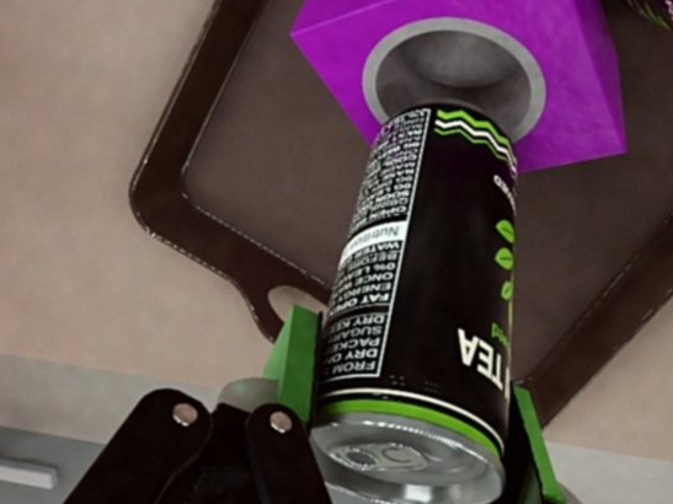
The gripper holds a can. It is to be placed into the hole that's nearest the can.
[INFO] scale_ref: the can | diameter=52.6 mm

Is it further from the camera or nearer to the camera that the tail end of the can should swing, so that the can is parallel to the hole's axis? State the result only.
further

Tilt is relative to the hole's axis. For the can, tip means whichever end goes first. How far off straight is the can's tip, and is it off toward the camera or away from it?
4.1°, away from the camera

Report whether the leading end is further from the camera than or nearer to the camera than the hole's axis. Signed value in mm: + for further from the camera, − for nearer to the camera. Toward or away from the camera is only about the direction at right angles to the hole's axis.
21.0

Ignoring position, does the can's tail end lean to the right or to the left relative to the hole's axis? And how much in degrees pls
0.4 deg right
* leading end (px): x=446, y=142
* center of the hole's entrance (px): x=451, y=94
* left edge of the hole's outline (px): x=375, y=82
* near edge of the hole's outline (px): x=462, y=31
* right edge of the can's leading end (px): x=503, y=151
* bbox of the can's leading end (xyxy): [389, 96, 504, 182]
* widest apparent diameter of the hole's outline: 156 px
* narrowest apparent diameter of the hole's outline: 117 px
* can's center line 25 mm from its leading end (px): x=438, y=189
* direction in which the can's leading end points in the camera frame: [0.16, -0.69, 0.71]
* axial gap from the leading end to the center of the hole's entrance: 3.5 mm
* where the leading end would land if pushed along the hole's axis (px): x=447, y=135
